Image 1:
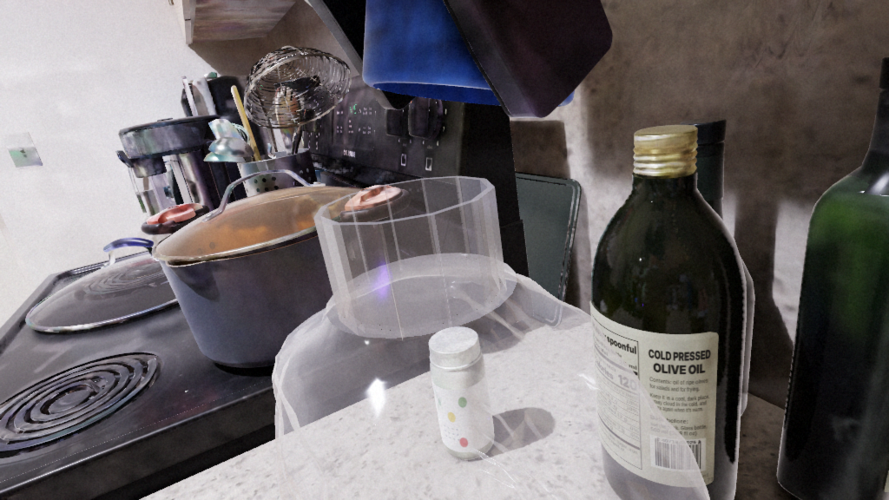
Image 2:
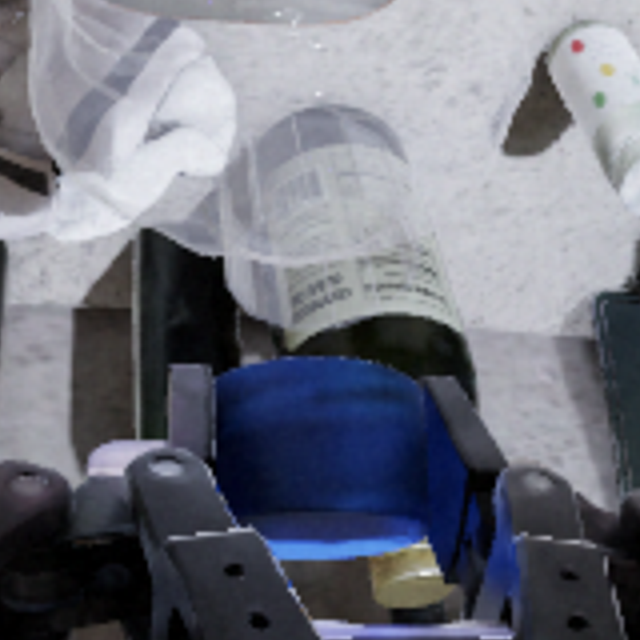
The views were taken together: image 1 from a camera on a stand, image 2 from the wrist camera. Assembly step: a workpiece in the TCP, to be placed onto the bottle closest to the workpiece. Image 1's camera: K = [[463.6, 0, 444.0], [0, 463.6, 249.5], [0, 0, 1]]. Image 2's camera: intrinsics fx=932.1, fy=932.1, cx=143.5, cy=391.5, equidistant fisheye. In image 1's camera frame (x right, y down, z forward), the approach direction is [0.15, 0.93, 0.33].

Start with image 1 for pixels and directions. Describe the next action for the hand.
Swing the workpiece's back end 14° left and 5° to the near side, pivoting on its leading end. Shift the workpiece 15.6 mm left and 6.6 mm to the near side. Then slide it straight on.
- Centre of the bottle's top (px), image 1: (404, 197)
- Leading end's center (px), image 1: (466, 96)
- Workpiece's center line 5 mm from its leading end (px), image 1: (469, 70)
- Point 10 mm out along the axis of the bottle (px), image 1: (395, 147)
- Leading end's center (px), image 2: (310, 398)
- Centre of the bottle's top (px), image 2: (324, 268)
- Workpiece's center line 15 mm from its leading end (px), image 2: (311, 477)
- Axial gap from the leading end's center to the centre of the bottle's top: 17.1 mm
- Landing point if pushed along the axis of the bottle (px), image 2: (299, 326)
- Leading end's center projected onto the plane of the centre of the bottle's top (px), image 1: (477, 179)
